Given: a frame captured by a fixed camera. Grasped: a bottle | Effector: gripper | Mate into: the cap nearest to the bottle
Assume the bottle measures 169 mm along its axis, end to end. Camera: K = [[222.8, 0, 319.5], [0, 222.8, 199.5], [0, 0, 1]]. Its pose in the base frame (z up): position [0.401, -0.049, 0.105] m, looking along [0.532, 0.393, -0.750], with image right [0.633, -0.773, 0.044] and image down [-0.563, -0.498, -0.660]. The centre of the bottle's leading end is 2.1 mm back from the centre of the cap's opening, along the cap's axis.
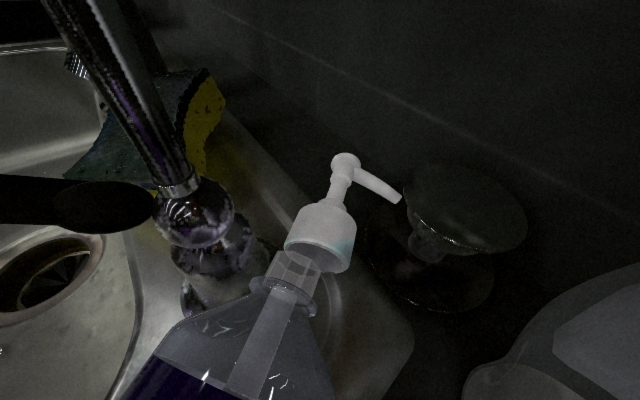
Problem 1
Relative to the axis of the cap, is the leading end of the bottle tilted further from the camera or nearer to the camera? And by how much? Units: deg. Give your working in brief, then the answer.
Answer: If it were straight, the bottle would be seen about 70° from end-on
It's seen about 65° from end-on
Its rear end leans 70 - 65 = 5° nearer to the camera, so its leading end points further from the camera
Answer: 5° further
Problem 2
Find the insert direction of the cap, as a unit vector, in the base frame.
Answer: [0.92, 0.39, 0.05]
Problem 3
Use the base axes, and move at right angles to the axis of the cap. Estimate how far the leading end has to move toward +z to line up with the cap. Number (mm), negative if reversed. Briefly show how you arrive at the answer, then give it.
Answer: Move to the right ≈ 5.1 mm, along [0.39, -0.91, -0.16]
Move further from the camera ≈ -6.6 mm, along [-0.01, 0.16, -0.99]
z: 5.1 × -0.16 + -6.6 × -0.99 = 5.7 mm
Answer: 5.7
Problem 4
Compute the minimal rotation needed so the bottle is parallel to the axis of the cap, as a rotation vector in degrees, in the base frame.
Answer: [2, -5, 2]
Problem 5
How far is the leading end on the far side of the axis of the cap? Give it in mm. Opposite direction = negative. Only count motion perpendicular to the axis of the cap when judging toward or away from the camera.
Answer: 6.6
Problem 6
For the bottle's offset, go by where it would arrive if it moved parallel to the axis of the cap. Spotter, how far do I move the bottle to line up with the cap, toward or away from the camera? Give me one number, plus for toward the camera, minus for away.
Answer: +6.6 mm
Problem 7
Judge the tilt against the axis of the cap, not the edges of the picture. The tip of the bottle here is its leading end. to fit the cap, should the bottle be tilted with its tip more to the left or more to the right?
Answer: left
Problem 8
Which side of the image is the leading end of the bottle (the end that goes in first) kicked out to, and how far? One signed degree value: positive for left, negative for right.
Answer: -3°
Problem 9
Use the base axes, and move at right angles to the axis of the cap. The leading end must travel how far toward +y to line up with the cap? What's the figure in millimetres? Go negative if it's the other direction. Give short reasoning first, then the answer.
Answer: Move to the right ≈ 5.1 mm, along [0.39, -0.91, -0.16]
Move further from the camera ≈ -6.6 mm, along [-0.01, 0.16, -0.99]
y: 5.1 × -0.91 + -6.6 × 0.16 = -5.7 mm
Answer: -5.7
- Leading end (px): (297, 264)
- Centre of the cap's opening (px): (314, 258)
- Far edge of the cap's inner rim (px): (310, 267)
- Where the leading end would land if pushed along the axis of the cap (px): (299, 259)
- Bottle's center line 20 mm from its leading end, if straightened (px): (275, 323)
